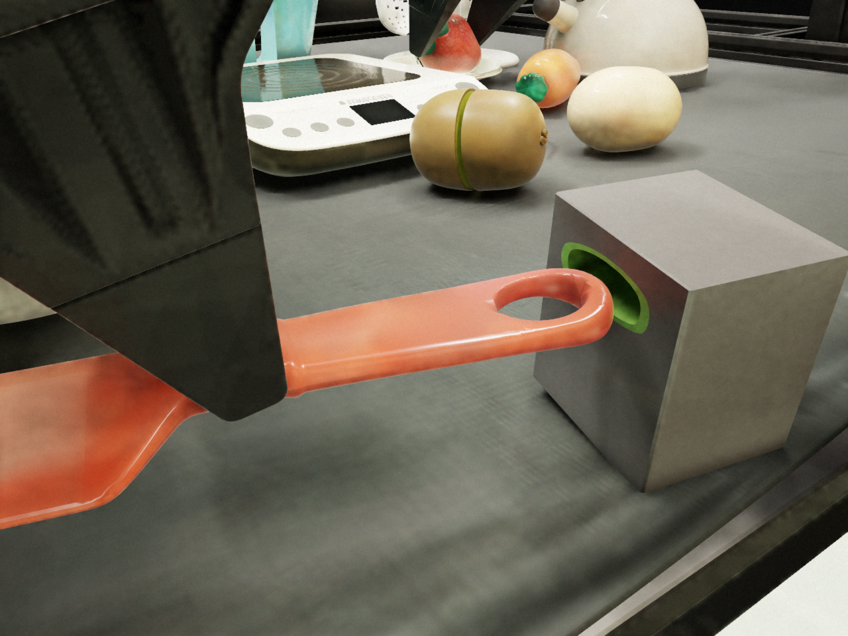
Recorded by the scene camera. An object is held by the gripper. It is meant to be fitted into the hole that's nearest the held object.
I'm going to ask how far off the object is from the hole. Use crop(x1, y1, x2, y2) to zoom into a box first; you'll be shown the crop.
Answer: crop(310, 80, 820, 590)
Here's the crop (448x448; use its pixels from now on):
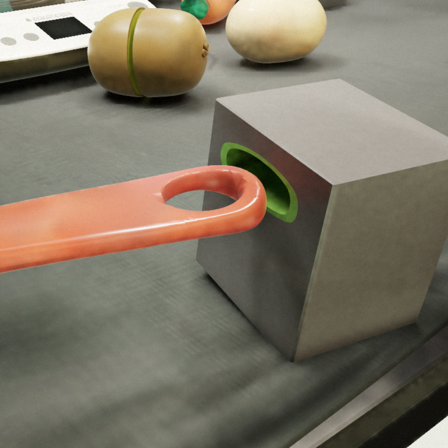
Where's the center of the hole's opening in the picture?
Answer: (256, 177)
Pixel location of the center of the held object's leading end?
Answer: (257, 189)
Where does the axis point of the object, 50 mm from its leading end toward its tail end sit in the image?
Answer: (51, 231)
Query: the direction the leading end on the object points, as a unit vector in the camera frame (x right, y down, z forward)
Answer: [0.93, -0.18, 0.32]
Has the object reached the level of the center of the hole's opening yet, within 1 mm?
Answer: No
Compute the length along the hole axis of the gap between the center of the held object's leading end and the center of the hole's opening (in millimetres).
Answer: 3.3 mm
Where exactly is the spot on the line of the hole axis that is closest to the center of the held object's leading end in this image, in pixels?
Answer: (244, 180)
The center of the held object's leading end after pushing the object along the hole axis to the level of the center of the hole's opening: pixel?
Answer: (269, 186)
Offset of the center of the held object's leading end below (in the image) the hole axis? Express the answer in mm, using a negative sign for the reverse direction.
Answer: +2.6
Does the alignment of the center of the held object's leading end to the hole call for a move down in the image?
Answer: No
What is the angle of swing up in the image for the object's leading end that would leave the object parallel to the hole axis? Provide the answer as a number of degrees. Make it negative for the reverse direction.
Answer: +1
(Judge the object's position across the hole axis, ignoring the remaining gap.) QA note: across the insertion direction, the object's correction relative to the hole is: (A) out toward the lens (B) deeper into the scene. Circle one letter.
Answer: B
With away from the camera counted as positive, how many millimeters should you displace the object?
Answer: 4.5 mm
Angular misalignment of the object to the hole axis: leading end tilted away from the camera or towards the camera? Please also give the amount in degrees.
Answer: Towards, 1°
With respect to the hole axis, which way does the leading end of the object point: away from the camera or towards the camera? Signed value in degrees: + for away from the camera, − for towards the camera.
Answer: -1
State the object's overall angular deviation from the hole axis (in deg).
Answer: 1°
